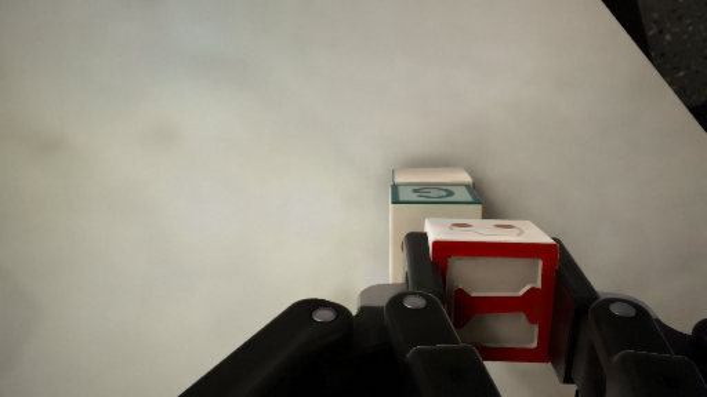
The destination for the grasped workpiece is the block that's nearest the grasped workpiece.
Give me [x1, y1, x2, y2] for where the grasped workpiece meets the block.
[320, 107, 610, 397]
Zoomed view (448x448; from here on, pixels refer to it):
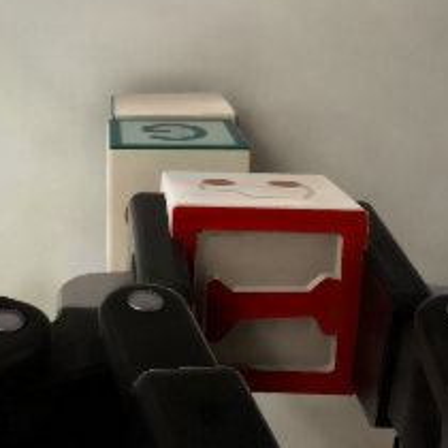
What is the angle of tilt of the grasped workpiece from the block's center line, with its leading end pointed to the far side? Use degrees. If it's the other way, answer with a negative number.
+4
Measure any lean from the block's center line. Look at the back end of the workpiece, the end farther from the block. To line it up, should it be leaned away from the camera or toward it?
Away
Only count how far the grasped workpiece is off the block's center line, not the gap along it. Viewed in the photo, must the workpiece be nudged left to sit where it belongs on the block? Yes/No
Yes
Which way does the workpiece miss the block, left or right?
right
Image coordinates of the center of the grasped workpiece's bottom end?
(239, 250)
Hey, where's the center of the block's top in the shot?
(178, 216)
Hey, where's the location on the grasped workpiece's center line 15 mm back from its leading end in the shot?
(251, 274)
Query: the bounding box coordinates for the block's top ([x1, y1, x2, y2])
[107, 146, 253, 283]
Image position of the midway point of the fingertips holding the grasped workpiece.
(241, 246)
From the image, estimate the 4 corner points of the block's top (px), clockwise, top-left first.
(108, 146), (253, 147), (247, 283), (107, 282)
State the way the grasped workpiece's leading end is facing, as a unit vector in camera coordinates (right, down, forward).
[0.05, -0.15, 0.99]
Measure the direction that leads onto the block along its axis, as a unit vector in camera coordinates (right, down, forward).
[0.05, -0.23, 0.97]
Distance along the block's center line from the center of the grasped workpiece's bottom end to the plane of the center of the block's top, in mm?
25 mm
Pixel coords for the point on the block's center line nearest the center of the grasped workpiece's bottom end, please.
(189, 256)
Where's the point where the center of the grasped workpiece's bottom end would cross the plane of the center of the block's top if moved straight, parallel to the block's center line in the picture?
(222, 211)
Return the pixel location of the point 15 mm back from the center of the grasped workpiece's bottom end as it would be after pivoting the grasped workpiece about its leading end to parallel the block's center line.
(251, 280)
